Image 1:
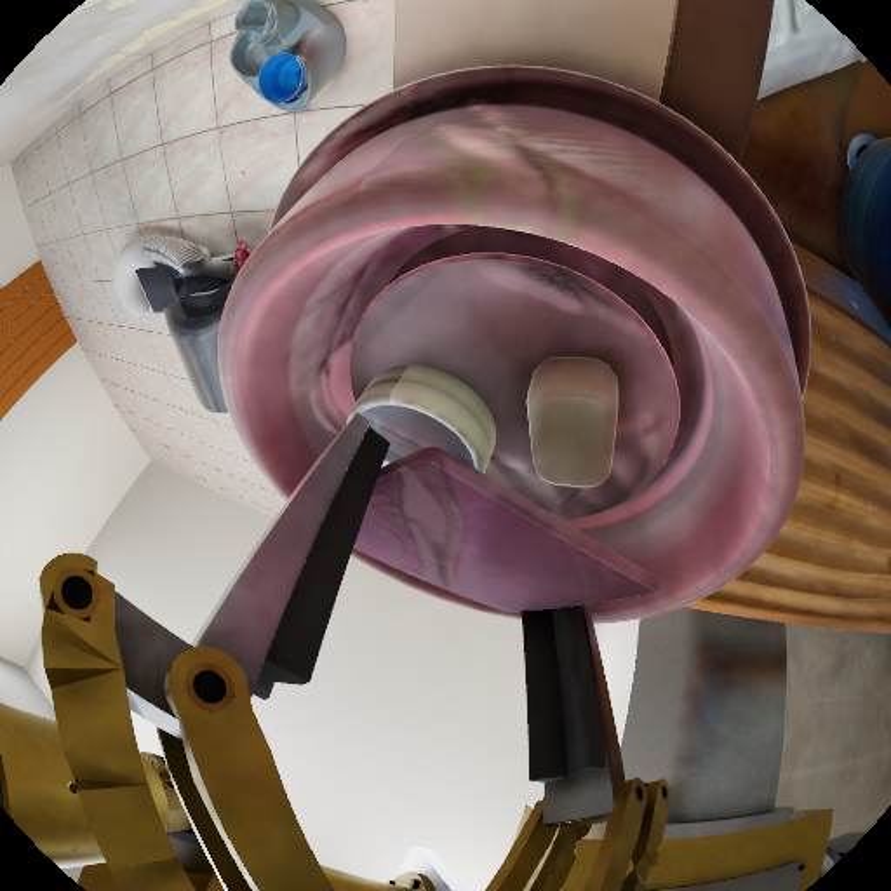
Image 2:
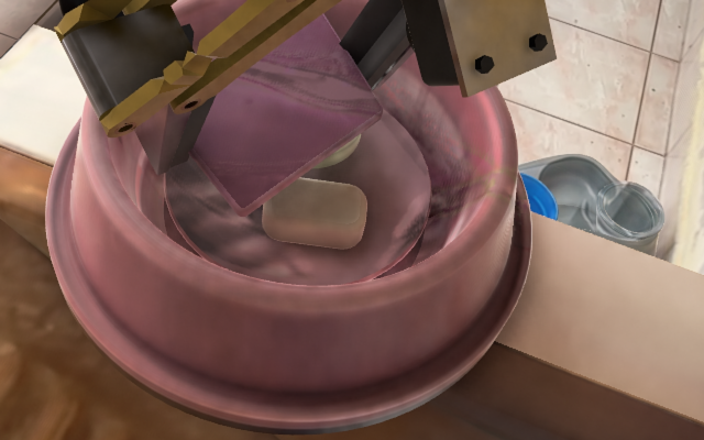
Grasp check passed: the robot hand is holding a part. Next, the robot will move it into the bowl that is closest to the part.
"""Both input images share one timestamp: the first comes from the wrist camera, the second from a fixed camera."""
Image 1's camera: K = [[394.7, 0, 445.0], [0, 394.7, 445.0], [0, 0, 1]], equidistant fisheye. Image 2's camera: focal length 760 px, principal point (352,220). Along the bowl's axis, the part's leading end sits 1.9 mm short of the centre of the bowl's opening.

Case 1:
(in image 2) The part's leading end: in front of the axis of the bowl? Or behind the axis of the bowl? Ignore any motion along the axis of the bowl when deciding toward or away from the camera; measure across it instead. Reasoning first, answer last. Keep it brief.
Image 2: leading end at (273,101), bowl at (306,115)
Image 1: leading end at (467,541), bowl at (470,513)
Let g be the gap along the axis, d the offset away from image 2's camera, and s the offset to the right in image 2
s ≈ -12.7 mm
In image 2 it looks 3.4 mm out along the axis: 0.67 g + 0.74 d + 0.02 s = 3.4
In image 1 it looks 1.9 mm across the axis (right is positive): -0.92 d - 0.39 s = 1.9
Solving: g = 1.8 mm, d = 3.3 mm
So: behind
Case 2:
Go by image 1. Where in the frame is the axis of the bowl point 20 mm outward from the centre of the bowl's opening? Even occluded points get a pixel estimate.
(448,578)
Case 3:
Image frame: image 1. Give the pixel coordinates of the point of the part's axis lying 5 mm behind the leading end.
(462,556)
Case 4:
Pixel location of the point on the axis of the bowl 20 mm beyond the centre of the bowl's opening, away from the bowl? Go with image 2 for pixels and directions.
(310,77)
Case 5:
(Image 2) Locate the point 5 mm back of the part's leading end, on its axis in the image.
(274,92)
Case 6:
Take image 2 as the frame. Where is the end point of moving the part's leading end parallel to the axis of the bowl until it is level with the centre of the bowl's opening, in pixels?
(273,105)
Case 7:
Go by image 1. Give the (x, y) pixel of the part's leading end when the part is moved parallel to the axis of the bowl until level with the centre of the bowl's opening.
(469,536)
